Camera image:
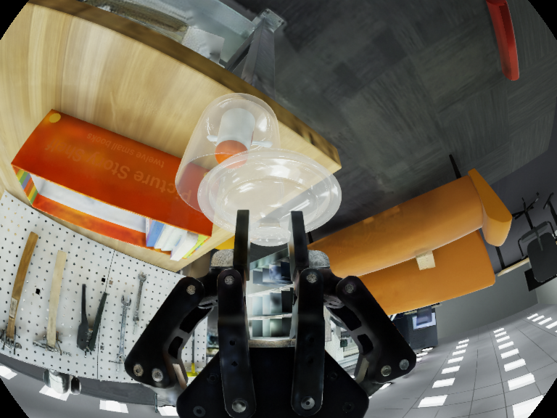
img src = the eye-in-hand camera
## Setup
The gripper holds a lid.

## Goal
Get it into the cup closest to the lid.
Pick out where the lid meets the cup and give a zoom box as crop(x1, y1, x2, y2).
crop(140, 20, 480, 360)
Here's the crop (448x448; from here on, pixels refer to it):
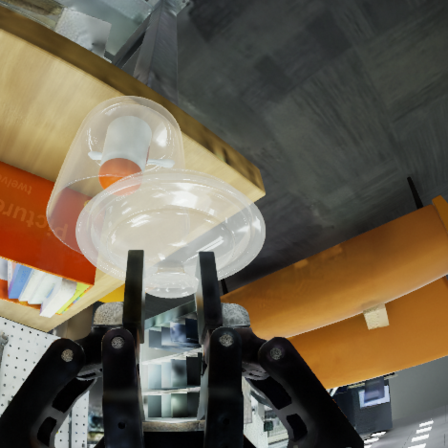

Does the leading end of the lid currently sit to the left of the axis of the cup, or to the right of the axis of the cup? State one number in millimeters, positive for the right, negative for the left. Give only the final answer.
30.0

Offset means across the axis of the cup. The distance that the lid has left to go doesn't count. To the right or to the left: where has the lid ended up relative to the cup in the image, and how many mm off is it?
To the right, 30.0 mm

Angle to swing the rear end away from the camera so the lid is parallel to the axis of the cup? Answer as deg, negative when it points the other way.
1.3

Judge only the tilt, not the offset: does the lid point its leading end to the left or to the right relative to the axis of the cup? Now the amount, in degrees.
Left, 0.1 degrees

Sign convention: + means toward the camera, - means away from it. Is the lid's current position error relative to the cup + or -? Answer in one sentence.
The error is +.

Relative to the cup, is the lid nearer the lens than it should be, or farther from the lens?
Nearer
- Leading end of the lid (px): [170, 228]
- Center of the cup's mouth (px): [117, 227]
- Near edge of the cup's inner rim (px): [115, 176]
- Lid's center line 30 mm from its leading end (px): [170, 281]
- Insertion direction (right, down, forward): [-0.02, -0.85, 0.53]
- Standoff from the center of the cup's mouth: 16.8 mm
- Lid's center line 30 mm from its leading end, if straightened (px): [170, 281]
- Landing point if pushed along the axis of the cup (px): [170, 203]
